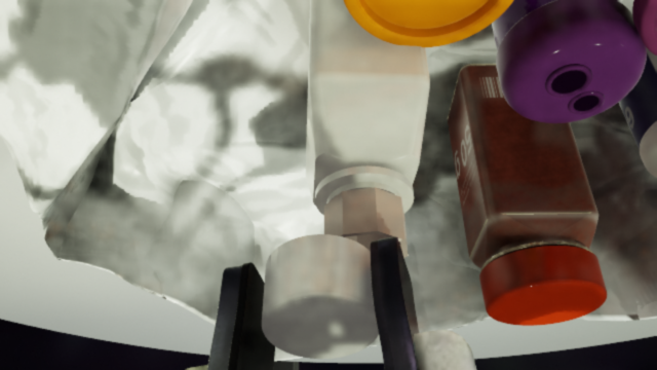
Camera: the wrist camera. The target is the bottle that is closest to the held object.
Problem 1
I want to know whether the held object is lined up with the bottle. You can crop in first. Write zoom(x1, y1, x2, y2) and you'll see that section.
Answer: zoom(180, 30, 520, 370)
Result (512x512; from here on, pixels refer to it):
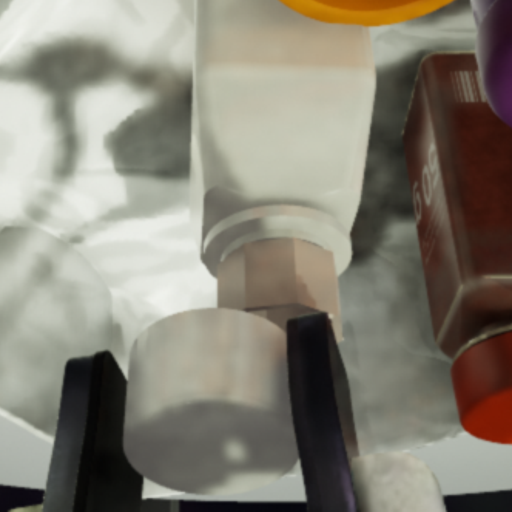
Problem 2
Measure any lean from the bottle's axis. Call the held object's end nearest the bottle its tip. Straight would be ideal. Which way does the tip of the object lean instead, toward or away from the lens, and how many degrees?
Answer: Away from the lens, 12°
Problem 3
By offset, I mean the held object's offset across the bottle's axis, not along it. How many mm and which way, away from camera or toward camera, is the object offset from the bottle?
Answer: 8.0 mm toward the camera.
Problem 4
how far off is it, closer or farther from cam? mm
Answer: closer, 8.0 mm
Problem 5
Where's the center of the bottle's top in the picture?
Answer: (280, 335)
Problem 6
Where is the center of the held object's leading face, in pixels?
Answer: (213, 363)
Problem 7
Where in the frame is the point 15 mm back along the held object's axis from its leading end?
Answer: (213, 436)
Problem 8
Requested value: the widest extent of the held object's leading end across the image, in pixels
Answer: 169 px
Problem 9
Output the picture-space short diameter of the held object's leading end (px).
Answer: 103 px
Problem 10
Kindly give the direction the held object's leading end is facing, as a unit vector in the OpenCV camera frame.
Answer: [0.00, -0.69, 0.72]
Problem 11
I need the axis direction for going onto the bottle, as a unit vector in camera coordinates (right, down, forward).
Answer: [0.00, -0.83, 0.55]
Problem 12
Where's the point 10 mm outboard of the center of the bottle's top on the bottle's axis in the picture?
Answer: (283, 383)
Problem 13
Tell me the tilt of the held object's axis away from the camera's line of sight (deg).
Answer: 53°
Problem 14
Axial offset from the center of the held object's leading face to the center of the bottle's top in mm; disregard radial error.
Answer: 9.4 mm
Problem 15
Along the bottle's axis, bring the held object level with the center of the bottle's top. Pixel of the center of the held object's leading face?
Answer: (213, 317)
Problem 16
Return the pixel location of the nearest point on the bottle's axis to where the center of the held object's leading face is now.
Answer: (282, 380)
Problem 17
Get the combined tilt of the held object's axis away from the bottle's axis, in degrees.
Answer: 12°
